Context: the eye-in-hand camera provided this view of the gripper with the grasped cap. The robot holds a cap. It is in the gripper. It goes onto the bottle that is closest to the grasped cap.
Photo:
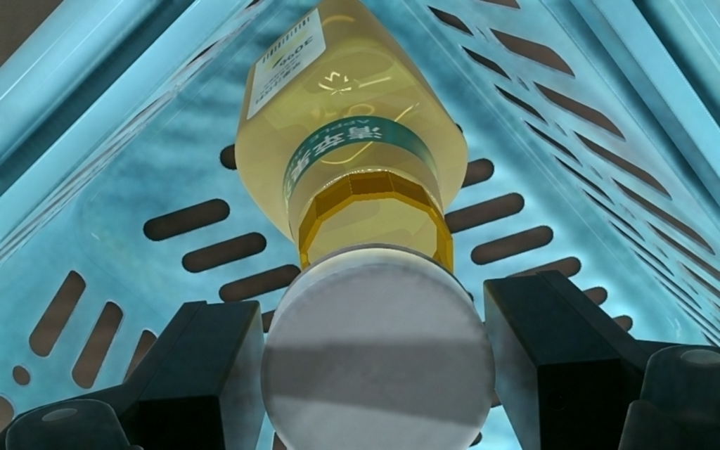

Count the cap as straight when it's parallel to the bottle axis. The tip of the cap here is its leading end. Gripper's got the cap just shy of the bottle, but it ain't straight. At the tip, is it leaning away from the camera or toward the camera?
Away

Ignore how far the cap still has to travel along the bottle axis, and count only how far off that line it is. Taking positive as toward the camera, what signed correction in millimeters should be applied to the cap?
+4 mm

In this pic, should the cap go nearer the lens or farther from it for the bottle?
Nearer

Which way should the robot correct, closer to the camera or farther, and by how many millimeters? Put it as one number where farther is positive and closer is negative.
-4 mm

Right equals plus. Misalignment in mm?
-4 mm

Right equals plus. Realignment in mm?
4 mm

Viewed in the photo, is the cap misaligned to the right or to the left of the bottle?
Left

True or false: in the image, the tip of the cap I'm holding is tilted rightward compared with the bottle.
True

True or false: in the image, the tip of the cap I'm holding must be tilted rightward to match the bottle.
False
